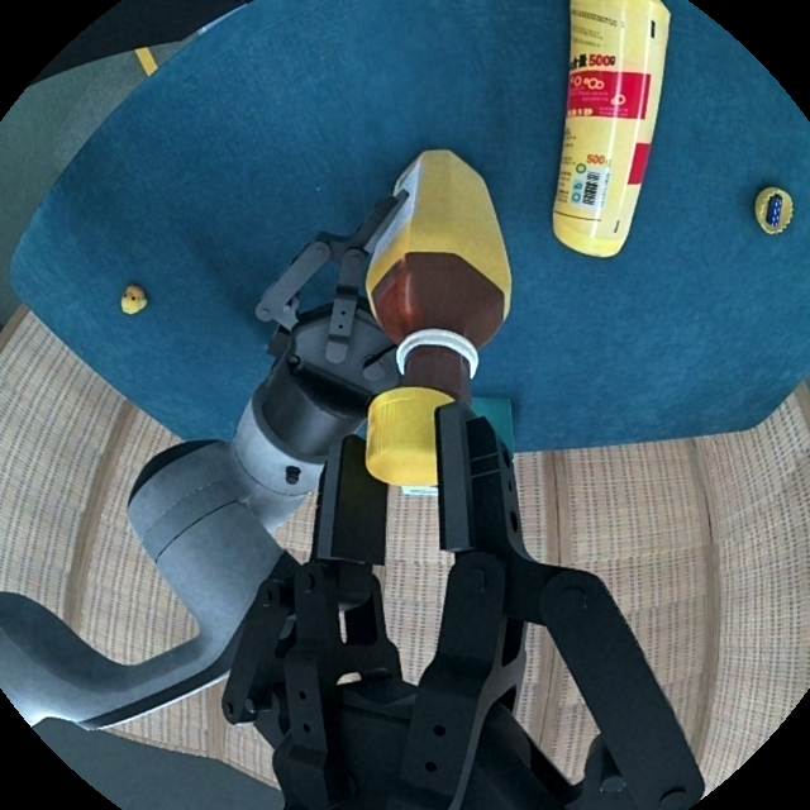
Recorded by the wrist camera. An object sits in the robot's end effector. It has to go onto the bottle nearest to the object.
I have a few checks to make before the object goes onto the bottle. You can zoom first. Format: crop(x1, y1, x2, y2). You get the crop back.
crop(320, 290, 530, 500)
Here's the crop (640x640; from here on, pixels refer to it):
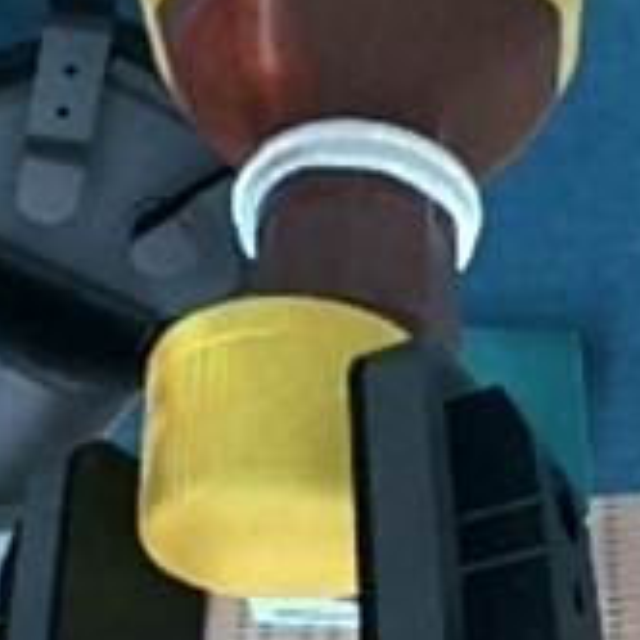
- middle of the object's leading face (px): (291, 377)
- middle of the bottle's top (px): (350, 353)
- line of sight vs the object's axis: 58 degrees
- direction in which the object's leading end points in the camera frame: [0.01, -0.83, 0.56]
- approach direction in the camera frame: [0.09, -0.84, 0.53]
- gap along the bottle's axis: 7 mm
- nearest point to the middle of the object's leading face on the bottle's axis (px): (347, 407)
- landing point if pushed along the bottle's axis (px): (296, 322)
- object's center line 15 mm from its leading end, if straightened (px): (279, 509)

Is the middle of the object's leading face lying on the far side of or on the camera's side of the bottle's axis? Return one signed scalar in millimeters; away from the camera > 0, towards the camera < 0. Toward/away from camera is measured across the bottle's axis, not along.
-6

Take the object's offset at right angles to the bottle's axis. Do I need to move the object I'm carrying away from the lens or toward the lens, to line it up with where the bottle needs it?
I need to move it away from the lens.

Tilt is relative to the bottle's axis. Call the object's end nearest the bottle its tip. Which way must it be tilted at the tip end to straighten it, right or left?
right
